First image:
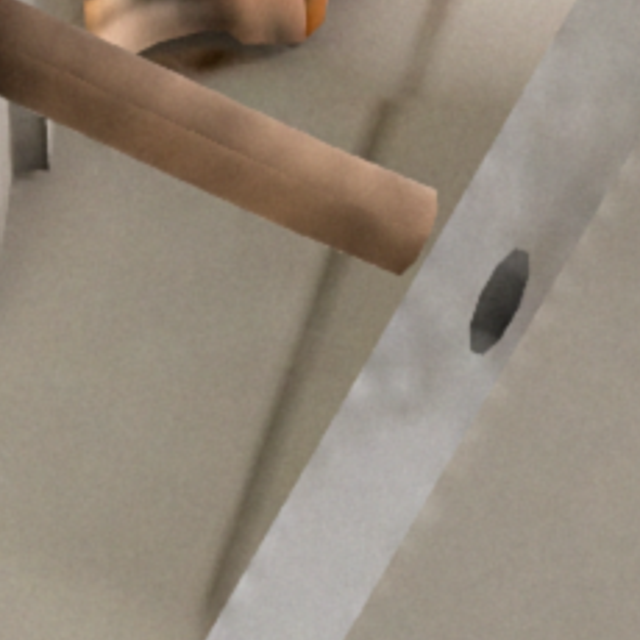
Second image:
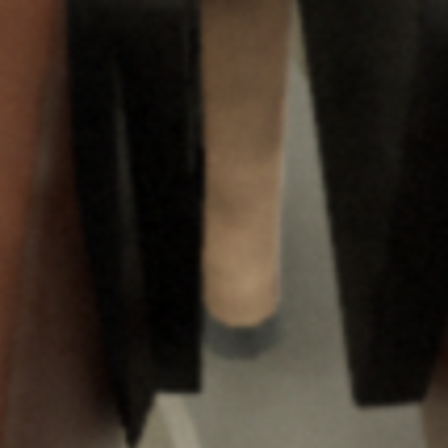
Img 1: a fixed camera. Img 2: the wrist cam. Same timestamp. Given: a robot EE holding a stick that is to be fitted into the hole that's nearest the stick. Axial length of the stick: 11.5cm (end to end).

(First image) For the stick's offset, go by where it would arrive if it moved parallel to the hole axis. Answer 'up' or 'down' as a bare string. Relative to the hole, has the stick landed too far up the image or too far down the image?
up

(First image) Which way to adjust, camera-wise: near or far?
Far.

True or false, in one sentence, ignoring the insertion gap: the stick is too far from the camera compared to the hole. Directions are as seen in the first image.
False, it is not too far from the camera.

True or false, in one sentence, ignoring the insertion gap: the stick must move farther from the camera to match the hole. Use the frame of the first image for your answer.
True, it must move farther from the camera.
